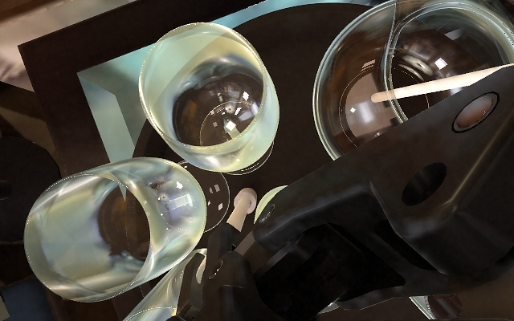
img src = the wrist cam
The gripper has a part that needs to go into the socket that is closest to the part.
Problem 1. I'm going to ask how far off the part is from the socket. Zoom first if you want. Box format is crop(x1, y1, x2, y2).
crop(200, 160, 300, 260)
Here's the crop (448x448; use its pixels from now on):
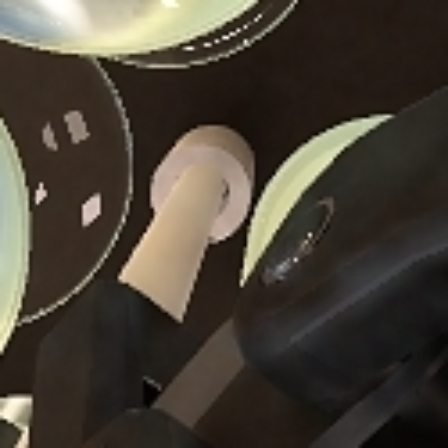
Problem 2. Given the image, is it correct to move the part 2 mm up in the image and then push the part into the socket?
Not yet. That move goes the wrong way. Move the part 2 mm down in the image. Then guide it straight in.
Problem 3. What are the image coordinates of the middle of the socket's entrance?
(200, 193)
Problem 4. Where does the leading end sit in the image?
(201, 186)
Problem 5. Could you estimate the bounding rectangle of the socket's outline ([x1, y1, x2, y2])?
[172, 165, 229, 222]
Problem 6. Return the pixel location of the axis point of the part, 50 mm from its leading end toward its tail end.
(185, 222)
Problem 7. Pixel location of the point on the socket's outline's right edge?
(229, 193)
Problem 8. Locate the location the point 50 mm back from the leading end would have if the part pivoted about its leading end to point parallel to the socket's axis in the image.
(188, 216)
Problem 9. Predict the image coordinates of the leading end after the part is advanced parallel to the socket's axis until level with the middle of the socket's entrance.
(202, 184)
